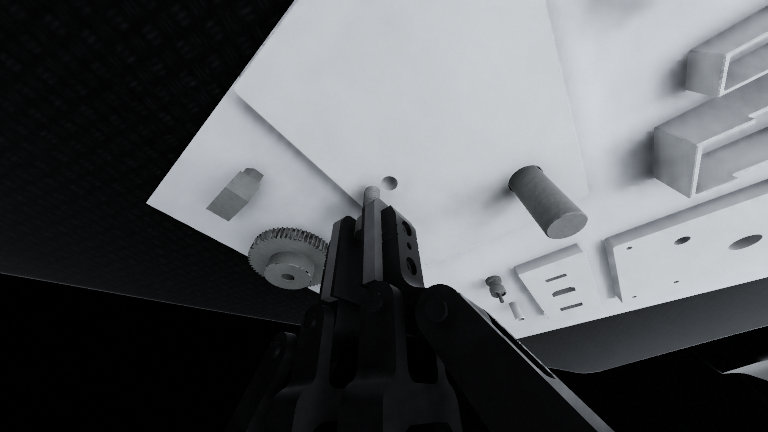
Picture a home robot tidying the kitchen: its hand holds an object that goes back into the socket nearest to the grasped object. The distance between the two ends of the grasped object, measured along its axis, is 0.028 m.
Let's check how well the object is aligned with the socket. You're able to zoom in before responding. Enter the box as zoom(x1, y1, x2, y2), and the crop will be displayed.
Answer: zoom(310, 140, 410, 240)
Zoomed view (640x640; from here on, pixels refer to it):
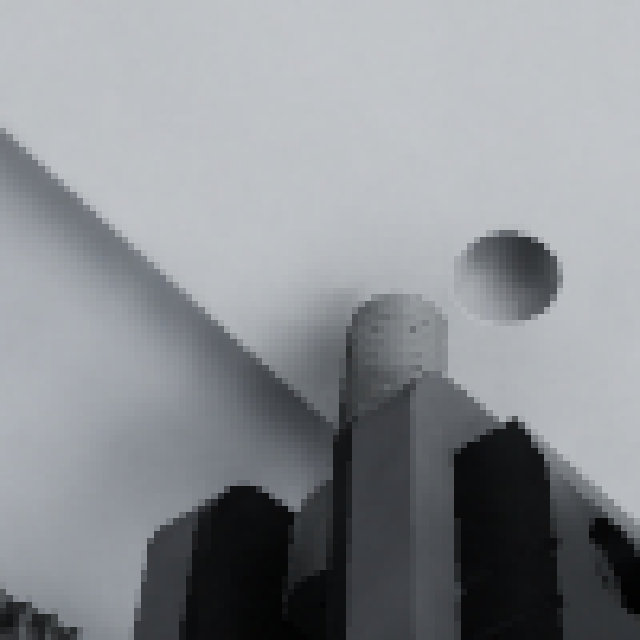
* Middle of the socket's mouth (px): (505, 280)
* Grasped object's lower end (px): (398, 328)
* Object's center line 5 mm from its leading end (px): (394, 373)
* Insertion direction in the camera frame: [-0.01, -0.66, 0.75]
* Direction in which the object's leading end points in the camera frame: [0.03, -0.78, 0.63]
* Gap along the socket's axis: 5.5 mm
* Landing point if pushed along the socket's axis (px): (400, 290)
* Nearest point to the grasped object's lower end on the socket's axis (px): (507, 318)
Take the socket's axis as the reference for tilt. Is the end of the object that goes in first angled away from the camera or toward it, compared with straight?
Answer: toward
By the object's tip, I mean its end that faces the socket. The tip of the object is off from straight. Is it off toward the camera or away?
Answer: toward
